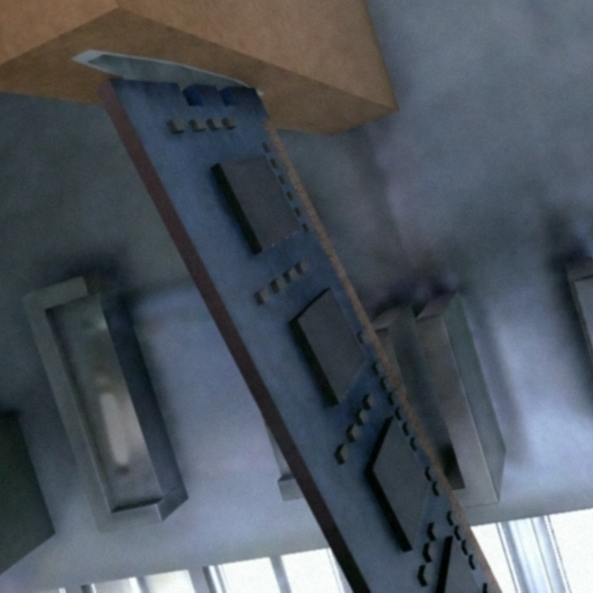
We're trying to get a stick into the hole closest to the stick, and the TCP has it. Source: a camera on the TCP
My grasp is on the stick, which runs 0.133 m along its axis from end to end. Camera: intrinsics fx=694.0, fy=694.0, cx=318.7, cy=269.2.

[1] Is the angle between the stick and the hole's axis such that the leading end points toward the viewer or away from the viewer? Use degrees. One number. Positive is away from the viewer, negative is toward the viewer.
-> -1
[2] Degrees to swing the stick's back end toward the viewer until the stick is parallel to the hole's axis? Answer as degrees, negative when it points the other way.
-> 1
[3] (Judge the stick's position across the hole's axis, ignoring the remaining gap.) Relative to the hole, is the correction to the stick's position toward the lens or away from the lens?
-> Away from the lens
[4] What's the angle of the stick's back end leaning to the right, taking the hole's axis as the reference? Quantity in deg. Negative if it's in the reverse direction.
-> 9
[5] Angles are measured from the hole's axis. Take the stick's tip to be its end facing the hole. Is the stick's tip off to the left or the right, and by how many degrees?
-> The left, 9°
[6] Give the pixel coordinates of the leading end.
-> (191, 87)
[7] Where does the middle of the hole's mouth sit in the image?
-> (190, 80)
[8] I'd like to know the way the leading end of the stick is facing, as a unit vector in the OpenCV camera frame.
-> [-0.44, -0.89, -0.08]
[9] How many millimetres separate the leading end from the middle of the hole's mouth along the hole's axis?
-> 1.7 mm
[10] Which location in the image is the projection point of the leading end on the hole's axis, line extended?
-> (195, 96)
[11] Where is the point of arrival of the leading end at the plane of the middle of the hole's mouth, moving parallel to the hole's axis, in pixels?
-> (186, 70)
